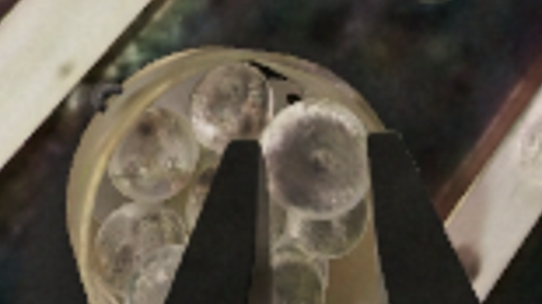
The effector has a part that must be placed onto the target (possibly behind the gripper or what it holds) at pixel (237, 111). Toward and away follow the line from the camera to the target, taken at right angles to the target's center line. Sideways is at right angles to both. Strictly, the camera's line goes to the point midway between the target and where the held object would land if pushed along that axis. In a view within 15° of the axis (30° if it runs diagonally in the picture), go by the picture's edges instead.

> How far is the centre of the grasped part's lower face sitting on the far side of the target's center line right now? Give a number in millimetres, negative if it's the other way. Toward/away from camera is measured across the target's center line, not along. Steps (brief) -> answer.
Leading end at (317, 157), target at (237, 111)
Gap along the axis ≈ 34.7 mm
Pushed straight on, it lands at (238, 112)
Its miss has a component of 1.1 px away from the camera
Scale that way ≈ 5.49 px/mm
Offset = 1.1 / 5.49 = 0.2 mm
So: 0.2
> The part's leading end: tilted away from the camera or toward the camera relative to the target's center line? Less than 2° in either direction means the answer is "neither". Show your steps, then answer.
Leading end at (317, 157)
10 mm back along its center line: (316, 167)
If it were straight, that would be at (349, 175)
The difference has a component of 29.2 px toward the camera
At about 7.28 px/mm, that's 29.2 / 7.28 = 4.0 mm
Its rear end leans asin(4.0 / 10) = 24° that way, so its leading end points away from the camera
So: Away
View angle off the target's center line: 21°
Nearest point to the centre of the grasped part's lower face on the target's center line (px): (316, 157)
